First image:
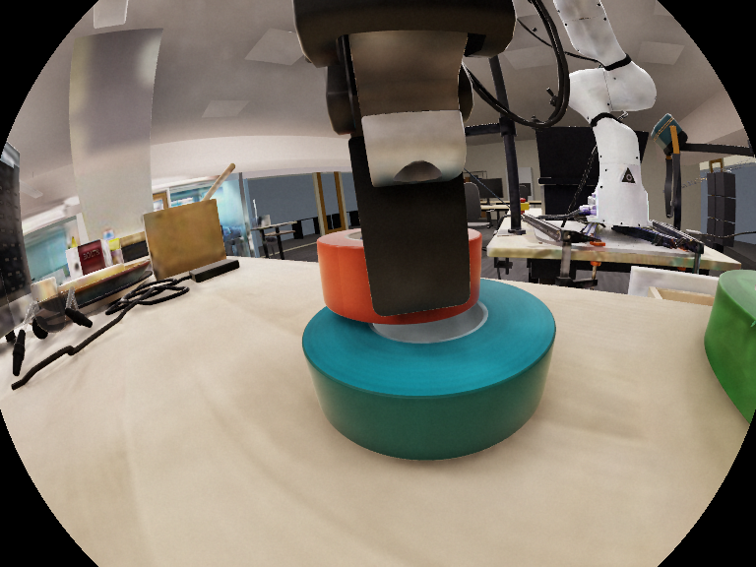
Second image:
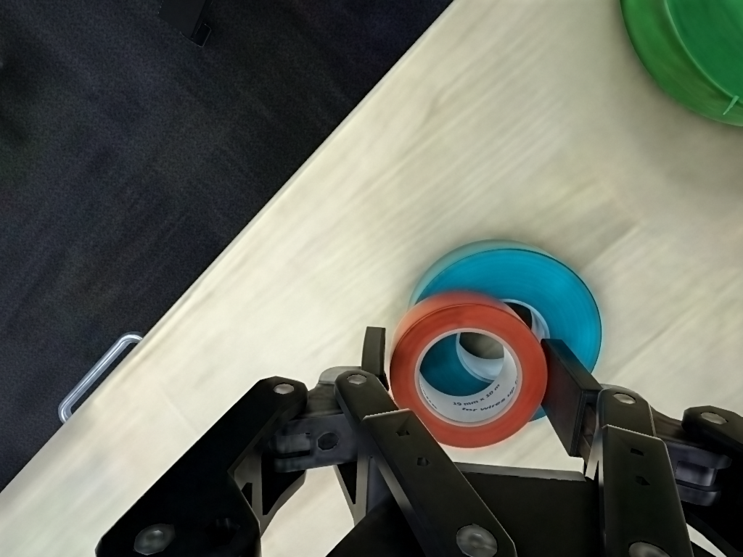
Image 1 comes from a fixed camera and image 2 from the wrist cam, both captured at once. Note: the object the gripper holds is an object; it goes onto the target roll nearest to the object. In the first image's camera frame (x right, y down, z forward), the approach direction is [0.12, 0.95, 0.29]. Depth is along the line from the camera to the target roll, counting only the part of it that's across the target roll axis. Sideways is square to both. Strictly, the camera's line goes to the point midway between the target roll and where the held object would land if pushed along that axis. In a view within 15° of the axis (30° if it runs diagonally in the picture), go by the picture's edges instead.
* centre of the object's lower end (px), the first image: (402, 290)
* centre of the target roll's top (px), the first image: (427, 311)
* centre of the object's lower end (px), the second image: (459, 355)
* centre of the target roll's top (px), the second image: (502, 342)
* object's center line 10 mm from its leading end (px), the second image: (463, 366)
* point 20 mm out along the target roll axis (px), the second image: (514, 367)
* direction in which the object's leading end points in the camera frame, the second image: [0.06, -0.21, 0.98]
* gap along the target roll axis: 2 mm
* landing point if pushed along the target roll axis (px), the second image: (459, 353)
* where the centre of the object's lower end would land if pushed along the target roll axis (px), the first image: (402, 296)

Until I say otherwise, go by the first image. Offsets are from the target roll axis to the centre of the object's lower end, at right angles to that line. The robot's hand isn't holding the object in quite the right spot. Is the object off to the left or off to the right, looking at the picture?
It's off to the left.

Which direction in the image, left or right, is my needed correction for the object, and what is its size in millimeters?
Right, 7 mm

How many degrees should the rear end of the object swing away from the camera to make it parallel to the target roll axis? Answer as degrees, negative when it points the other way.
0

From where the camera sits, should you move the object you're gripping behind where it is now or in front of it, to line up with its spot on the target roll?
In front

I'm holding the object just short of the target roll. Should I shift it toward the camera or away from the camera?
I should shift it toward the camera.

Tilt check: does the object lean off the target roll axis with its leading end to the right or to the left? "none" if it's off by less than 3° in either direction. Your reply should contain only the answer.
left
